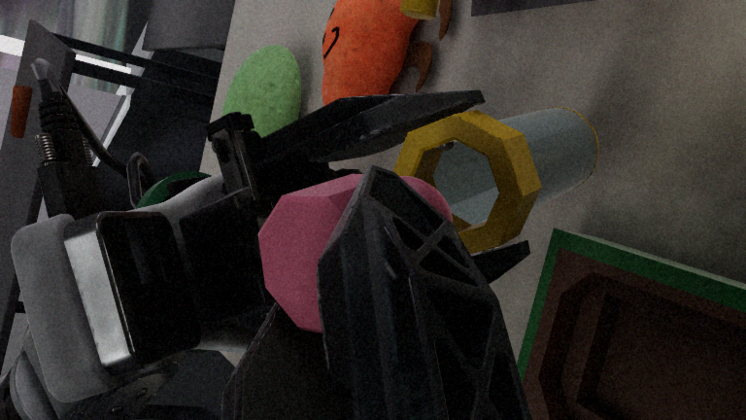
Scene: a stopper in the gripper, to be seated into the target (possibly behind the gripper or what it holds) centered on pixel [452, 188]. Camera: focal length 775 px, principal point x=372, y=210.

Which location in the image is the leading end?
x=418, y=220
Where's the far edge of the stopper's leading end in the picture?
x=386, y=232
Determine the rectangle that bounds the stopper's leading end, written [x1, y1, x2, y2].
[382, 177, 456, 262]
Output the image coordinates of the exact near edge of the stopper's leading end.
x=452, y=207
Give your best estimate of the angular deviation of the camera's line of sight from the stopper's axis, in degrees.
36.0
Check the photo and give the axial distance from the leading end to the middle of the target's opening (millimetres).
25.3
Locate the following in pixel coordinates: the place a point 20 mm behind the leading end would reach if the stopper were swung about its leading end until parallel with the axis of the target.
x=371, y=239
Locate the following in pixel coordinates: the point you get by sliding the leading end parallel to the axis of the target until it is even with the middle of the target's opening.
x=465, y=200
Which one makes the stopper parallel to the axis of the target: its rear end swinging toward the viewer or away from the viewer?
Toward
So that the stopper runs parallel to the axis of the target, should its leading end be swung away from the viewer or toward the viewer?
Away
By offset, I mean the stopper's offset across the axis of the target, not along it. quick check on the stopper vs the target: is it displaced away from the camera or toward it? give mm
toward the camera, 2.2 mm
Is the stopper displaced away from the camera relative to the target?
No
